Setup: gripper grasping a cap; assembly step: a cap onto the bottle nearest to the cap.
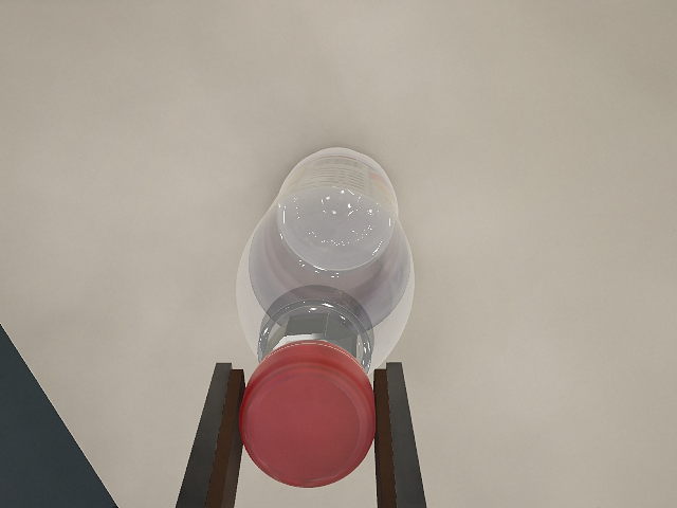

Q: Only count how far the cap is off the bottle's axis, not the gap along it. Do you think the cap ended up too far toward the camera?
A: No

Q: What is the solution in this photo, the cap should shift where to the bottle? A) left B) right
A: A

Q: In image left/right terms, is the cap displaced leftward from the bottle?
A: No

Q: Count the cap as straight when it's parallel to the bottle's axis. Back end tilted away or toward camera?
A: toward

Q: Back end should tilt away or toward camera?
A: away

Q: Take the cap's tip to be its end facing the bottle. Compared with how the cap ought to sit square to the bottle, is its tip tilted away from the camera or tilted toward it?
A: Away from the camera
